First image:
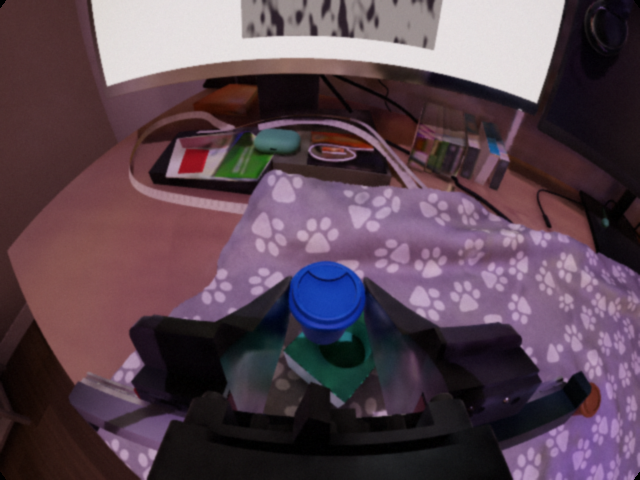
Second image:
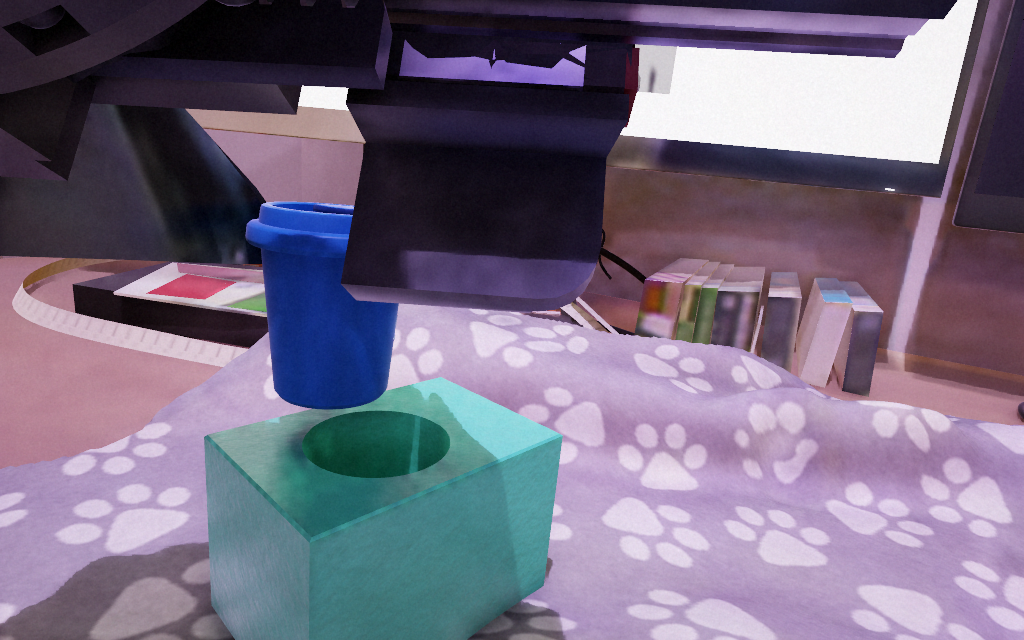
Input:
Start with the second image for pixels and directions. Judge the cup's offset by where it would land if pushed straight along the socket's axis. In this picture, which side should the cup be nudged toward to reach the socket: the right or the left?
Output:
It should be nudged toward the right.
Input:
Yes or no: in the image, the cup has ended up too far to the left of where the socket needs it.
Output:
Yes
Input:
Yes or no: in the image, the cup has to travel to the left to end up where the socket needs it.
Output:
No
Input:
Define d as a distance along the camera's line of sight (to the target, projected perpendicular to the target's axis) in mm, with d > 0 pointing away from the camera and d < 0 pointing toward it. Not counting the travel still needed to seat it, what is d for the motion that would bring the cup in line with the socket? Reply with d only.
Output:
-12.3
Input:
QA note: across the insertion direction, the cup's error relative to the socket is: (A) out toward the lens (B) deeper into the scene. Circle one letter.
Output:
B
